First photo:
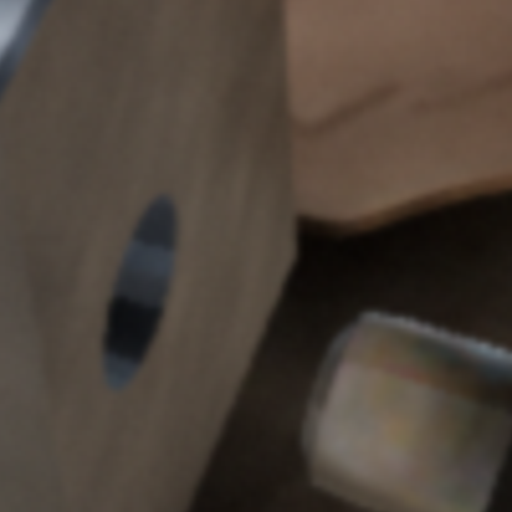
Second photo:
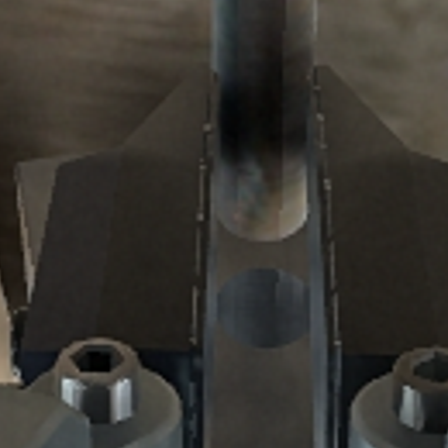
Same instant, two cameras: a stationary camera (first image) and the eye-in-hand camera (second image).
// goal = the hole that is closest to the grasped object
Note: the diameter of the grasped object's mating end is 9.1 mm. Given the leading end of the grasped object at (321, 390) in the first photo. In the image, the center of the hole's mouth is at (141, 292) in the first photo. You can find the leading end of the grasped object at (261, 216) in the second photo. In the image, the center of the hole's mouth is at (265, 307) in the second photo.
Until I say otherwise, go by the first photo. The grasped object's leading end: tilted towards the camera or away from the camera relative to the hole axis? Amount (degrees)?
Towards, 3.2°

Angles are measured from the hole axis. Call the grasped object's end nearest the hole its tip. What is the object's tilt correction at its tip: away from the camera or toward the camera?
The tip needs 3.2° away from the camera.

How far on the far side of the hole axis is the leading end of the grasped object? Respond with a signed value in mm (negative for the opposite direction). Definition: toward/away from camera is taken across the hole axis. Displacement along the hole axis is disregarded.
3

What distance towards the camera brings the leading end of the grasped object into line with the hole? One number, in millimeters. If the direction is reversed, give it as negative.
3
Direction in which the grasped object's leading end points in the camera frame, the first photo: [-0.91, -0.29, 0.28]
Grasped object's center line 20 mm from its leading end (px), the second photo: (264, 56)
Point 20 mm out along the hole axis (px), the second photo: (267, 168)
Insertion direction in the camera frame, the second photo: [0.05, 0.77, 0.64]
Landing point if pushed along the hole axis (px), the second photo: (260, 278)
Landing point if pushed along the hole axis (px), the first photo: (143, 341)

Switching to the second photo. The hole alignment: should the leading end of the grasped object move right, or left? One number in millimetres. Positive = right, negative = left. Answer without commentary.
0

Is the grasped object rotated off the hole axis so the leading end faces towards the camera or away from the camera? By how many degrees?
Towards, 4.6°

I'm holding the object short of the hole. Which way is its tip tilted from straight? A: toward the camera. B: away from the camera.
A

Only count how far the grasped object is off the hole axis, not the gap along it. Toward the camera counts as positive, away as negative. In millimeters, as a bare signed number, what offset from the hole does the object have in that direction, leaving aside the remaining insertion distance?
-4

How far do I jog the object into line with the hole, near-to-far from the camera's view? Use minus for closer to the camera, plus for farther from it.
-4 mm
